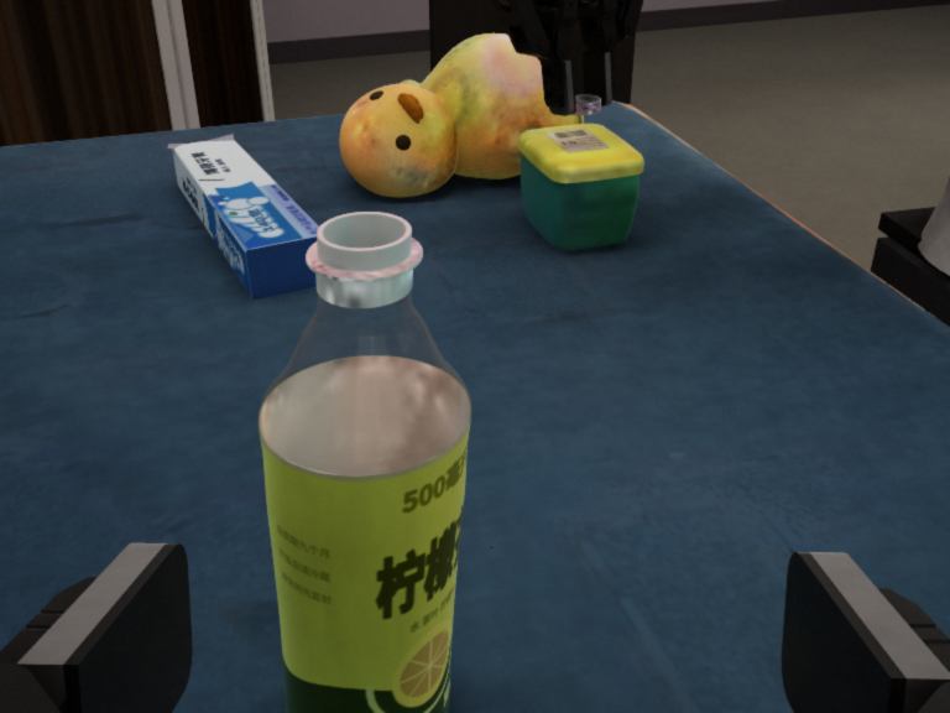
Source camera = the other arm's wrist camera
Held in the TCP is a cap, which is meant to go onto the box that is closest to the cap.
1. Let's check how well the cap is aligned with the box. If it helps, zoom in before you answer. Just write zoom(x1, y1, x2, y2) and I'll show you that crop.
zoom(470, 20, 650, 200)
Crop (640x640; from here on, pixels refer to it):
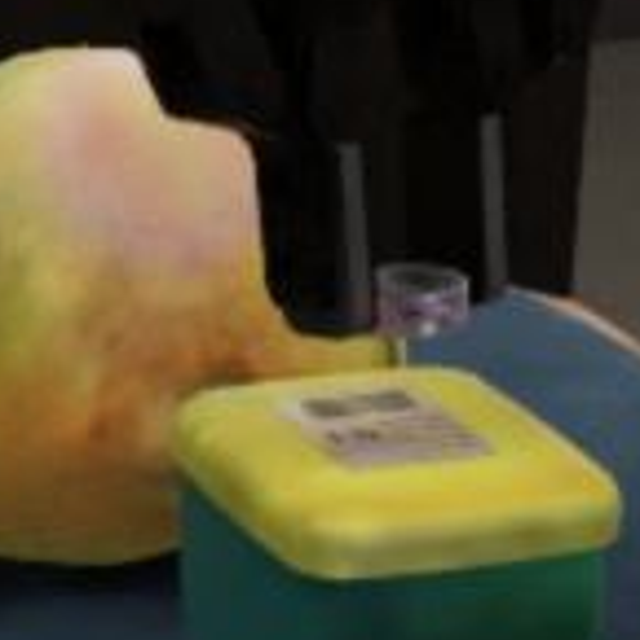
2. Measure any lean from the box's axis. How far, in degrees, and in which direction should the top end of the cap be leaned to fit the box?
4° to the right
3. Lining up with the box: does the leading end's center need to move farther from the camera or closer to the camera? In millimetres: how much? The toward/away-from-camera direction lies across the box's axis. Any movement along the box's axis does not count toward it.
Hard to tell from this view: probably between 2.0 mm closer and 10.0 mm farther. I'd look again from closer, or from another side.
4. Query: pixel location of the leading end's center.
x=396, y=321
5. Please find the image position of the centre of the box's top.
x=391, y=429
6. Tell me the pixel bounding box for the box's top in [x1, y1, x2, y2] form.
[194, 360, 601, 505]
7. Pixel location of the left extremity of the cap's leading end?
x=326, y=323
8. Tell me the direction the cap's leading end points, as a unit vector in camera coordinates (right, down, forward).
[0.06, 0.88, 0.47]
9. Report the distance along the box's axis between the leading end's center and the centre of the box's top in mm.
23.3 mm
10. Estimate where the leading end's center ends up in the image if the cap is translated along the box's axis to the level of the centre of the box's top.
x=390, y=432
